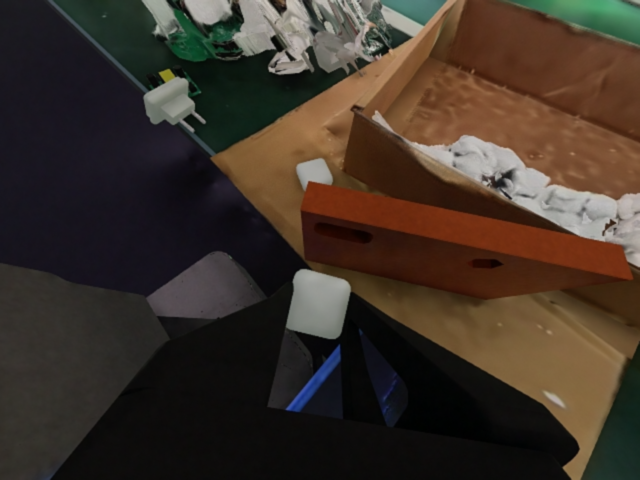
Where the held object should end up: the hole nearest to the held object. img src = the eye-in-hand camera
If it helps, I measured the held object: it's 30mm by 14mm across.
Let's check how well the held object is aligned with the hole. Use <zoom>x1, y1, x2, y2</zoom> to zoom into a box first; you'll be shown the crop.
<zoom>230, 190, 400, 360</zoom>
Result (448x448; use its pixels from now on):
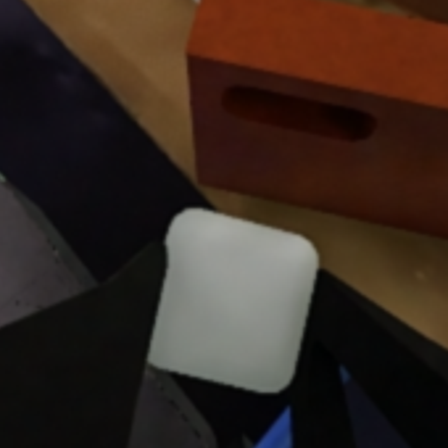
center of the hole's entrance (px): (297, 114)
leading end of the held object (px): (249, 222)
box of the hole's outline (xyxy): [221, 85, 377, 141]
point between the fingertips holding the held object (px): (230, 283)
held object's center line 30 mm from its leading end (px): (209, 377)
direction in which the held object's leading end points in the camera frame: [0.25, -0.95, 0.19]
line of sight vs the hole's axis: 65°
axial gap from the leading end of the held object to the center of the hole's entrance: 23.6 mm
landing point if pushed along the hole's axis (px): (271, 116)
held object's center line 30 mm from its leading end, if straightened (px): (215, 383)
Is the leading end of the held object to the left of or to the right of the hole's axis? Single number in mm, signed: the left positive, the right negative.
5.3
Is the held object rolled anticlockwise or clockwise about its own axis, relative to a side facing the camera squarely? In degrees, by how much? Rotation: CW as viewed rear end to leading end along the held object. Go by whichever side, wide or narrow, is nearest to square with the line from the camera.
clockwise, 10°
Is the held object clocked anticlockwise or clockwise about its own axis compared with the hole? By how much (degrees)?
clockwise, 9°
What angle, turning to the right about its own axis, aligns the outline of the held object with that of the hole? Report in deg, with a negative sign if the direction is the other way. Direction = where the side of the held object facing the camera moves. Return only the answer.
-9
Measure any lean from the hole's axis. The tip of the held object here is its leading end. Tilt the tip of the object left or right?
Left
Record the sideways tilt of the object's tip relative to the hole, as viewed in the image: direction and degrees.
Right, 3°
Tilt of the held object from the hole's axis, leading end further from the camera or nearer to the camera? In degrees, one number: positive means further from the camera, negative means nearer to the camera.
-11
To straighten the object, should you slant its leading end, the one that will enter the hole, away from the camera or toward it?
away
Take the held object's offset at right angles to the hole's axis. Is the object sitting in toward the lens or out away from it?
out
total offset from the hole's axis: 6.3 mm
